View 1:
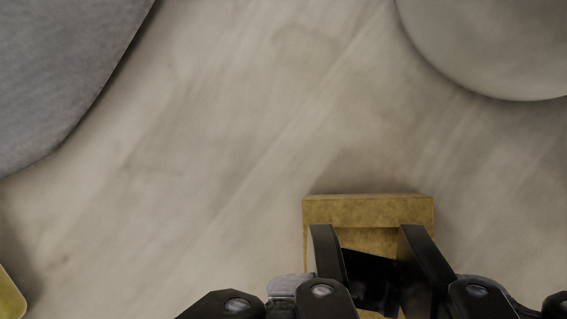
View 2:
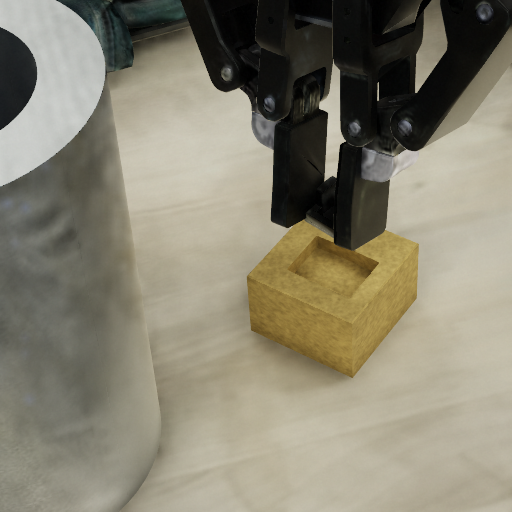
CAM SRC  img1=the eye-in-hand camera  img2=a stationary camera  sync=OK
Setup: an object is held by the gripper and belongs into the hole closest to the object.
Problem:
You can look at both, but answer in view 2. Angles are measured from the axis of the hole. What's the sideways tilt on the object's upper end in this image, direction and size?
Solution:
Left, 6.7°
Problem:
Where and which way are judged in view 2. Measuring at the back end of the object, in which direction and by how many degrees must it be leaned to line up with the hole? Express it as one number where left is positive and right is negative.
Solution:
-6.7°
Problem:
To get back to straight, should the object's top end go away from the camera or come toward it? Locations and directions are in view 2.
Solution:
Toward
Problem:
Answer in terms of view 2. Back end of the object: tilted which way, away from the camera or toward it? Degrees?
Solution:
Away from the camera, 3.2°
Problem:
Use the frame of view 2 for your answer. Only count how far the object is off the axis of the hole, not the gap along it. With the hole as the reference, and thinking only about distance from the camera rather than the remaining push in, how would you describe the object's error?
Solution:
Further from the camera than the target
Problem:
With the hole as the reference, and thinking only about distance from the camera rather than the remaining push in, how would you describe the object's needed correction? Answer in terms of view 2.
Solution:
Closer to the camera
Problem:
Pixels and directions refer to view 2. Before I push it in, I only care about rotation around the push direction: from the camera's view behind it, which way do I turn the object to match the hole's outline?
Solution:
Counterclockwise
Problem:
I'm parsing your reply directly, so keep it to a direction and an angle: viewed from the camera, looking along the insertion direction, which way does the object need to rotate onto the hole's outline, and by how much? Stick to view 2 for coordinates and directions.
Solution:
counterclockwise 13.4°
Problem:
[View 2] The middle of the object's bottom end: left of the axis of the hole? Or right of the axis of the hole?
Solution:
right
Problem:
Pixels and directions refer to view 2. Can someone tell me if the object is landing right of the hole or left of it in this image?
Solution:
It's landing right of it.
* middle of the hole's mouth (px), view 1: (363, 257)
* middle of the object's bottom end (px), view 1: (357, 278)
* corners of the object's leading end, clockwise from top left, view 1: (325, 243), (400, 258), (388, 314), (314, 299)
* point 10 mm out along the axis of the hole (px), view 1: (365, 262)
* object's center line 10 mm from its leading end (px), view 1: (363, 285)
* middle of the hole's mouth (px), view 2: (332, 266)
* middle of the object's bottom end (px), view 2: (343, 221)
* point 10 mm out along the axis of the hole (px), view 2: (332, 245)
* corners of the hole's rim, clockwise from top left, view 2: (316, 235), (380, 262), (349, 298), (285, 269)
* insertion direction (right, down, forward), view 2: [0.05, 0.71, 0.70]
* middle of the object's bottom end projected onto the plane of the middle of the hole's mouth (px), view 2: (344, 264)
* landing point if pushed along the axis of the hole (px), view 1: (354, 265)
